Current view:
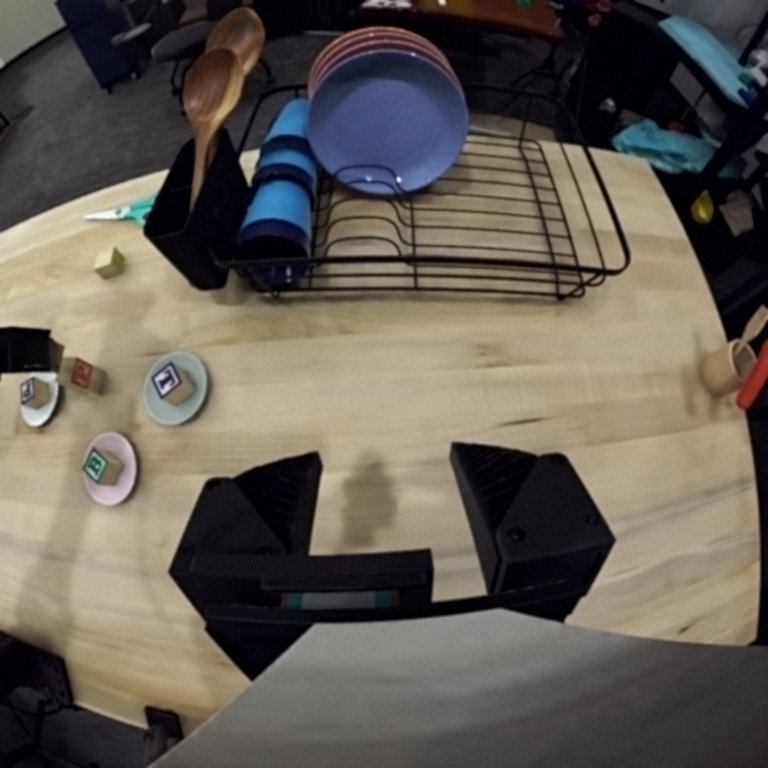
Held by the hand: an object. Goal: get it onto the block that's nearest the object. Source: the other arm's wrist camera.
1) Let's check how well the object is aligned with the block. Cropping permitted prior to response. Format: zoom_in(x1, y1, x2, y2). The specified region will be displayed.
zoom_in(10, 310, 110, 410)
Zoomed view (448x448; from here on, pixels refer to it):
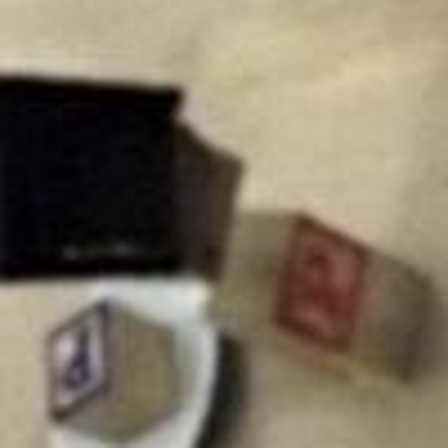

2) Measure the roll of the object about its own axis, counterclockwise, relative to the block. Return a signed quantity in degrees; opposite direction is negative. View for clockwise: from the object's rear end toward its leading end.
0
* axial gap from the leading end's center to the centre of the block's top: 19 mm
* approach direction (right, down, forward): [0.01, 0.28, 0.96]
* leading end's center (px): (195, 224)
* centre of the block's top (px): (248, 265)
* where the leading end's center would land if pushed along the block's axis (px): (246, 250)
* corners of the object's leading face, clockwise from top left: (174, 164), (248, 163), (220, 287), (146, 284)
